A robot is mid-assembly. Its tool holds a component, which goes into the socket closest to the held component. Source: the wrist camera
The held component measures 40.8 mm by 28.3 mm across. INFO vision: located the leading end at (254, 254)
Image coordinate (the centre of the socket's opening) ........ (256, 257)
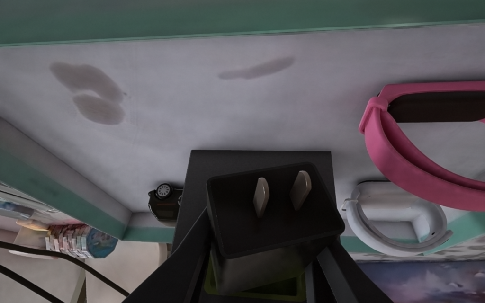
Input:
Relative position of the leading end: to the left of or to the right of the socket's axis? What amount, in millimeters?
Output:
0.4 mm left
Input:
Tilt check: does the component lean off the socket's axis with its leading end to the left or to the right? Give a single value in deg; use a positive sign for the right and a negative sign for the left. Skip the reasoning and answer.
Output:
-11
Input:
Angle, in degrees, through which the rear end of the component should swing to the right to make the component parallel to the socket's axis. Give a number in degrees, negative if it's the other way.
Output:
-11
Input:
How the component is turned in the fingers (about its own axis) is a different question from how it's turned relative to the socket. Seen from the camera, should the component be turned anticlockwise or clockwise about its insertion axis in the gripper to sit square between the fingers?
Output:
Clockwise
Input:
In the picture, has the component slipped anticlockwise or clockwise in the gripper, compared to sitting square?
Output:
anticlockwise
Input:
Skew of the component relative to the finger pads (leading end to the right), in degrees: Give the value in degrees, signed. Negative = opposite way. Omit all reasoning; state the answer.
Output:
0
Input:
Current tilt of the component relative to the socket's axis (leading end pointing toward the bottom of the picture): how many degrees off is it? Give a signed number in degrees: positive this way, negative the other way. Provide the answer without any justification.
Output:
+7
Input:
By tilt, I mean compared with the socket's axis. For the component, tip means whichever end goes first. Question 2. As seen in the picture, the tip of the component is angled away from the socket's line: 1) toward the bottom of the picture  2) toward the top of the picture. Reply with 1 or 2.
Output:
1
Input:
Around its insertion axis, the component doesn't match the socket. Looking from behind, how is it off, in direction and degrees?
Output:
Counter-clockwise by 19°
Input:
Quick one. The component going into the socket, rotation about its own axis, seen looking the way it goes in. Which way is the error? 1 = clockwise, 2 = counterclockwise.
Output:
2
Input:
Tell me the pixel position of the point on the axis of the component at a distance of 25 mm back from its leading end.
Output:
(262, 234)
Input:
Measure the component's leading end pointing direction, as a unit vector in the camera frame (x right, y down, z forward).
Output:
[-0.09, 0.62, 0.78]
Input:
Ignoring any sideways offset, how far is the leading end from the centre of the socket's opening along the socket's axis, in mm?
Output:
Unclear from nearly end-on: about 0 to 9 mm. A side view would settle it.
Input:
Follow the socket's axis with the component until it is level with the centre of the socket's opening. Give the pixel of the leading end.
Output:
(255, 256)
